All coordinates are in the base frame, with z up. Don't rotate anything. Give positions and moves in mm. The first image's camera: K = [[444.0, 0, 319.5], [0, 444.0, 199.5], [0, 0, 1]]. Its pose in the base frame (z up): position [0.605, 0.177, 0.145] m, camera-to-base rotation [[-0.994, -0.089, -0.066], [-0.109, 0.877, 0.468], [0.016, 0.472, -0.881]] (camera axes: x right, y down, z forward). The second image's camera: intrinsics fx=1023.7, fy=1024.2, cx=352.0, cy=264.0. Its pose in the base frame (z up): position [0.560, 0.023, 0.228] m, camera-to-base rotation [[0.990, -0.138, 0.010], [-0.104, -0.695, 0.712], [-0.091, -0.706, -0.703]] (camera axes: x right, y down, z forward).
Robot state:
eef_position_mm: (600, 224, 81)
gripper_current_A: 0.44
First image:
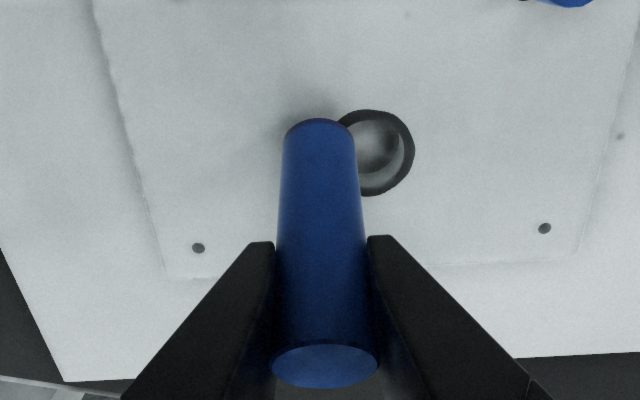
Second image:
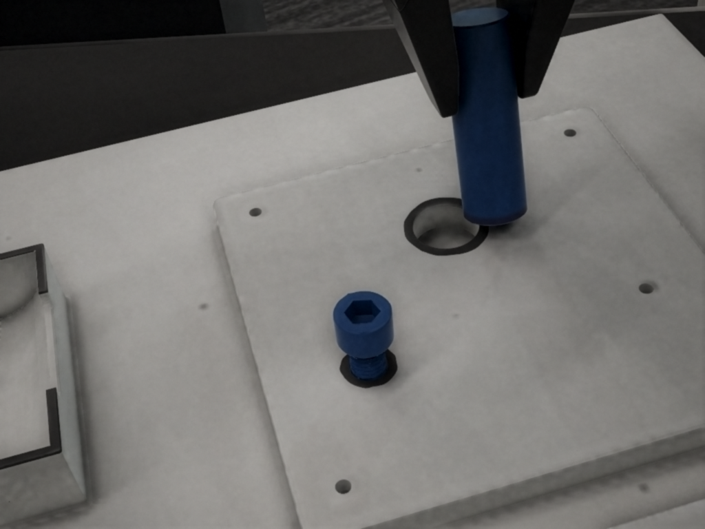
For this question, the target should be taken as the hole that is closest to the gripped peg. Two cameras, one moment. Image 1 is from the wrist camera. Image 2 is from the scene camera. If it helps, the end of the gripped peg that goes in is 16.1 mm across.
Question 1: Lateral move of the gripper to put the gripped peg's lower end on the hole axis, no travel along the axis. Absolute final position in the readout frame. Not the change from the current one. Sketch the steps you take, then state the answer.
Now at (600, 224, 81)
Move by (-12, 3, 0)
x: 600 - 12 = 588
y: 224 + 3 = 227
z: 81 + 0 = 81
So: (588, 227, 81)
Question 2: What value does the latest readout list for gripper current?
0.44 A
